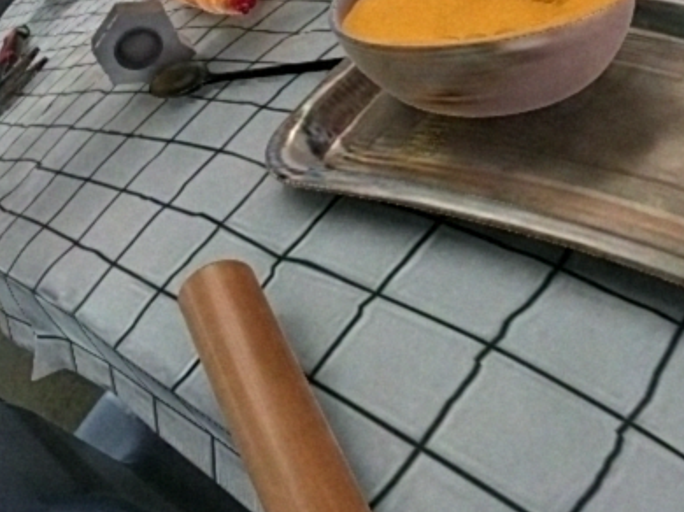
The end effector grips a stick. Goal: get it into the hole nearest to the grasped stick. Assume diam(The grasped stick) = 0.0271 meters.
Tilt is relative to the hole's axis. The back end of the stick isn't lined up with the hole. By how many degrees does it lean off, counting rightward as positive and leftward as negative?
+4°
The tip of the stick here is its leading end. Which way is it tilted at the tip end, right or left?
left
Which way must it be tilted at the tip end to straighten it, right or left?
right
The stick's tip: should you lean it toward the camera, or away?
away
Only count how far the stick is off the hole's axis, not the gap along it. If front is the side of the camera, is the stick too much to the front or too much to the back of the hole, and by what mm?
Too much to the back, 10.0 mm.
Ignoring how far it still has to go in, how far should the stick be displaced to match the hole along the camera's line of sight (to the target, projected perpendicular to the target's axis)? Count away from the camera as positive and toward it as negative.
-10.0 mm
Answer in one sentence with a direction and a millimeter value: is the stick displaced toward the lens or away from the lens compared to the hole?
It is displaced 10.0 mm away from the lens.
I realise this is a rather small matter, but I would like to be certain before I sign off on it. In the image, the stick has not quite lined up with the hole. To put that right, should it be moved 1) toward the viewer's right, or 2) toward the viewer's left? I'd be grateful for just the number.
2
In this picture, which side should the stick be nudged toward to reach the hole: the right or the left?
It should be nudged toward the left.
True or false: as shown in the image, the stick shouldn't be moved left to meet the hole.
False
